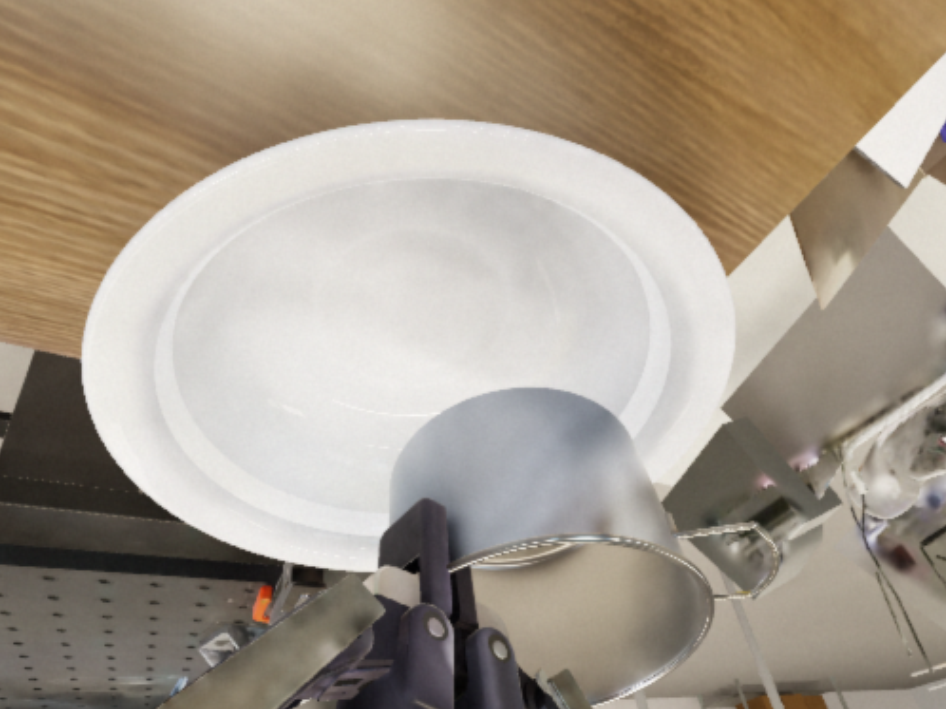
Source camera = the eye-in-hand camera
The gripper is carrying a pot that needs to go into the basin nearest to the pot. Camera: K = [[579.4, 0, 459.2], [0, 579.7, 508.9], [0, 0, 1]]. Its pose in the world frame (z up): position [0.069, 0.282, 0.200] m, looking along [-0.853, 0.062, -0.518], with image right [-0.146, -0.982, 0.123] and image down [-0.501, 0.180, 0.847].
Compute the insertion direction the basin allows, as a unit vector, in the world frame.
[0.00, 0.00, -1.00]

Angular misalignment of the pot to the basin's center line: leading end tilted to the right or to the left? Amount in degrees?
Right, 1°

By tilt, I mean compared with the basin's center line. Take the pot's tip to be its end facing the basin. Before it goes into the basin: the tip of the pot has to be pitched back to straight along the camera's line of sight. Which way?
Toward the lens

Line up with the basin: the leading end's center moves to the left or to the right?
Left

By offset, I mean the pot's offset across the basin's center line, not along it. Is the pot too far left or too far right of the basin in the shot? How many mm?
Right, 30.0 mm

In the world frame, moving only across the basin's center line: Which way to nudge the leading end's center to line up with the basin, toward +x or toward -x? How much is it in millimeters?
+x, 16.1 mm

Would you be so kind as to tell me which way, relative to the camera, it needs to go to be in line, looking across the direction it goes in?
Toward the camera

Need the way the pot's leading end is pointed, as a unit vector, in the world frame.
[-0.22, -0.01, -0.98]
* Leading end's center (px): [512, 488]
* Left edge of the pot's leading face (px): [392, 506]
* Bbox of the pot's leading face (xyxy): [389, 384, 636, 565]
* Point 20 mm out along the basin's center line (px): [428, 492]
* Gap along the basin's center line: 14.4 mm
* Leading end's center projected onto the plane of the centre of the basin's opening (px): [506, 457]
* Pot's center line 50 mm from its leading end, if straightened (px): [539, 616]
